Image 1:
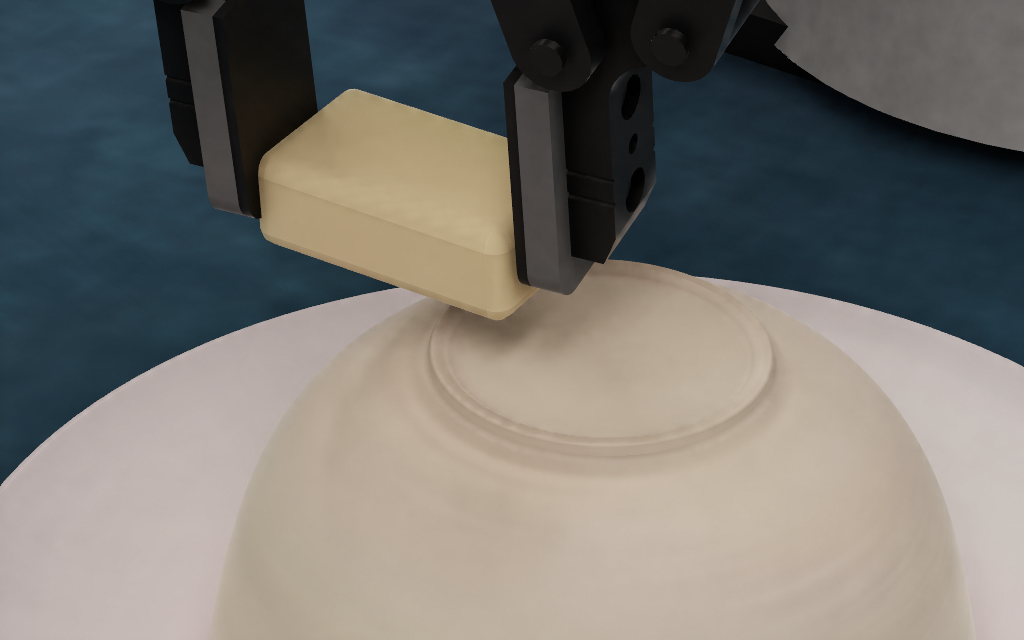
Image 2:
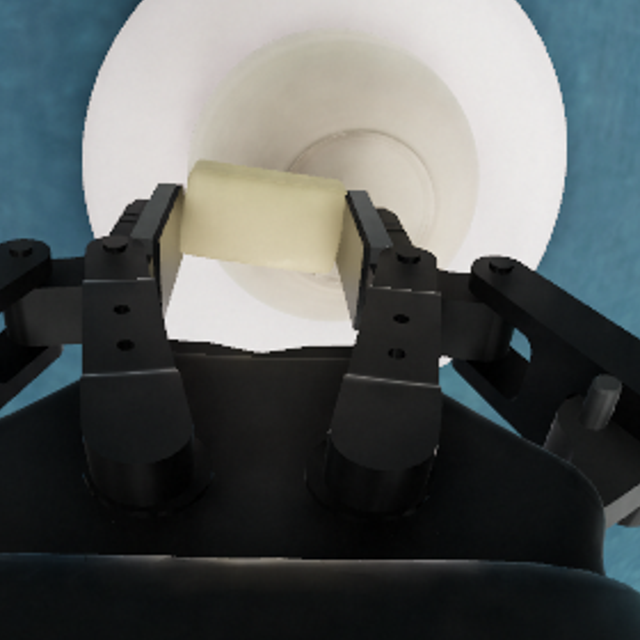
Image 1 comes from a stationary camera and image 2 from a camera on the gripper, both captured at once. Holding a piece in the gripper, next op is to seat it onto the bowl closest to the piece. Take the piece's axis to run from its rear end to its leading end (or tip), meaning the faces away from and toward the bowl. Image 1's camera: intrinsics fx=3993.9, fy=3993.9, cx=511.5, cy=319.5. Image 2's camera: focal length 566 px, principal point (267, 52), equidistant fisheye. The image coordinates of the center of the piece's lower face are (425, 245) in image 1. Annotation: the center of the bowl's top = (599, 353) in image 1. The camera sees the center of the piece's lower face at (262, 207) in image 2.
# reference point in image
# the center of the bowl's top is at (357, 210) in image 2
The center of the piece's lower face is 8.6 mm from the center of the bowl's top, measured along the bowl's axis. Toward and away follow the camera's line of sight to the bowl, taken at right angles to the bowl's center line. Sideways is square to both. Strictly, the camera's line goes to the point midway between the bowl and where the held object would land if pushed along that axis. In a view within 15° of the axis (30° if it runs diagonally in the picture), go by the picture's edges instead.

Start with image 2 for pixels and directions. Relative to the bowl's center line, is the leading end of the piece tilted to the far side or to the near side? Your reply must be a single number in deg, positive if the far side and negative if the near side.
-4

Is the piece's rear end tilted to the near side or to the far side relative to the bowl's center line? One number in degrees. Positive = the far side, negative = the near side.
4

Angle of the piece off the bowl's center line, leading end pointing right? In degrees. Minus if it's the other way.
2

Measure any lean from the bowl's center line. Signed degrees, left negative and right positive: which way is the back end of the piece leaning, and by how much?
-2°

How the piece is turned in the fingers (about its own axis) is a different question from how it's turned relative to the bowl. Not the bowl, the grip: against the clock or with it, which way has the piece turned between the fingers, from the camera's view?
with

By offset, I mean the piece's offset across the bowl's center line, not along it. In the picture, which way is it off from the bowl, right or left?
left

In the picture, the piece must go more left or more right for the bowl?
More right

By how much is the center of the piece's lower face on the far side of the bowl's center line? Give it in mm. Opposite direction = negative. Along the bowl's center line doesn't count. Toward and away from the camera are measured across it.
-13.7

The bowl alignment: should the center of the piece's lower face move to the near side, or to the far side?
Far side
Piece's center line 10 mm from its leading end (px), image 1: (422, 188)
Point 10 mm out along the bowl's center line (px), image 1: (601, 293)
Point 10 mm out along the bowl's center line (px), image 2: (363, 219)
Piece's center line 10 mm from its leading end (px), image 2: (262, 220)
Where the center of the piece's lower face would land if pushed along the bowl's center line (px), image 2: (261, 200)
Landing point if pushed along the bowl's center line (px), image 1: (425, 296)

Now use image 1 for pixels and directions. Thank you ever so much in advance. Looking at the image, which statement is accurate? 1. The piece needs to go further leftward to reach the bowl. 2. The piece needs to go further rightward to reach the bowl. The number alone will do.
2

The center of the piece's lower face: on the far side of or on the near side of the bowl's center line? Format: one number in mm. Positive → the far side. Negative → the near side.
14.6

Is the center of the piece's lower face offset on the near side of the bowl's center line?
No
